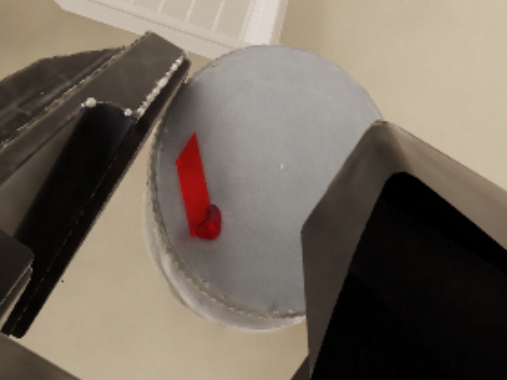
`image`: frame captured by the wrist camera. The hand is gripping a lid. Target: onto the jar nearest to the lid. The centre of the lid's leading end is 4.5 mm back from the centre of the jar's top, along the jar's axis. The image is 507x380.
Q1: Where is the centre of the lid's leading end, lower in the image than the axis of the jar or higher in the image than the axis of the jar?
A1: Higher
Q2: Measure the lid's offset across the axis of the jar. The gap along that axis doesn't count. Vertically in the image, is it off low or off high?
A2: High
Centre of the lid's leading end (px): (270, 169)
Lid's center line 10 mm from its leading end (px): (284, 166)
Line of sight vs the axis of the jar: 12.4°
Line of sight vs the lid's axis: 15.9°
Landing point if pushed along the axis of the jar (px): (266, 170)
